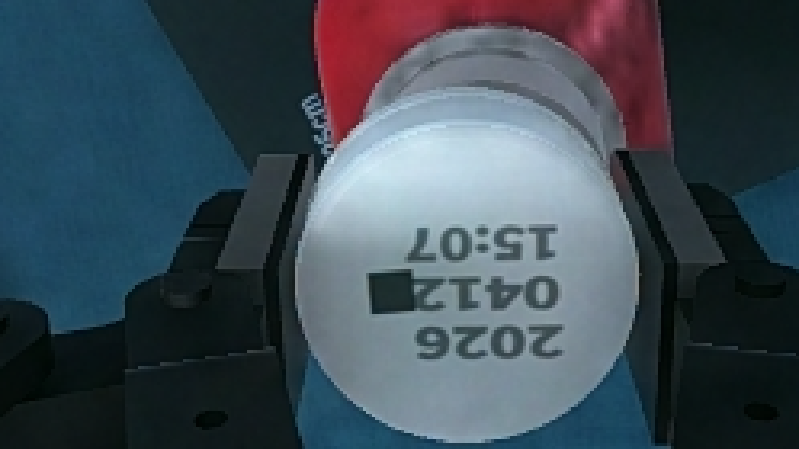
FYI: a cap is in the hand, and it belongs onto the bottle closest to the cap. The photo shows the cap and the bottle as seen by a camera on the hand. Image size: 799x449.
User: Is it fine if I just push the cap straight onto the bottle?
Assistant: No. Swing the cap's rear end 5 degrees to the left and 5 degrees further from the camera, pivoting on its leading end. Shift the cap 2.1 mm to the right and 1.1 mm nearer to the camera. Then guide it straight on.
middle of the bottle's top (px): (485, 199)
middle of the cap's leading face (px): (463, 240)
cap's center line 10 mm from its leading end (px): (465, 268)
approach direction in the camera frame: [0.09, -0.33, 0.94]
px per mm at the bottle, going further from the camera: 6.8
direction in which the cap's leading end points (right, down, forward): [0.00, -0.26, 0.97]
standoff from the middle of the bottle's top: 12.2 mm
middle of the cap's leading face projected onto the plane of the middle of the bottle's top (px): (469, 204)
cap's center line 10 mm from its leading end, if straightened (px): (458, 274)
